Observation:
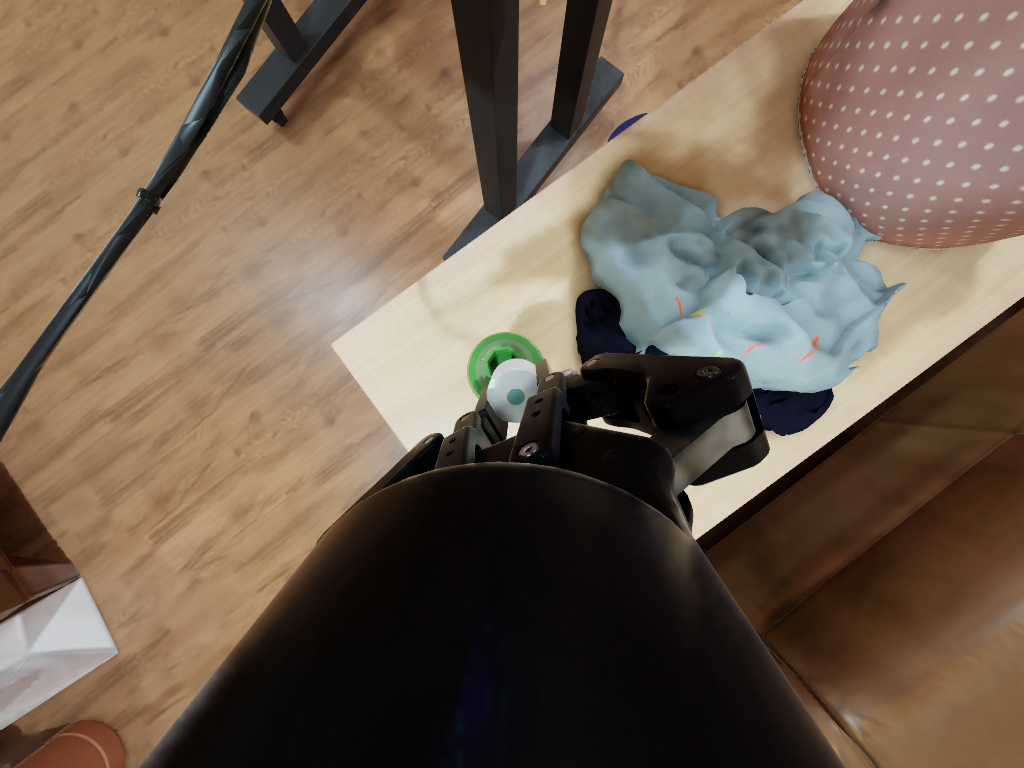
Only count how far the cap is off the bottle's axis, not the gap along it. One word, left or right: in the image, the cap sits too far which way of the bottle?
right
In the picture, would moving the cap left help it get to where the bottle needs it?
Yes
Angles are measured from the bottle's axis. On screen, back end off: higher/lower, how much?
Lower, 20°
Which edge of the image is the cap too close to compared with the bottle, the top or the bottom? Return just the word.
bottom
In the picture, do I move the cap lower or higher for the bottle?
Move it higher in the picture.
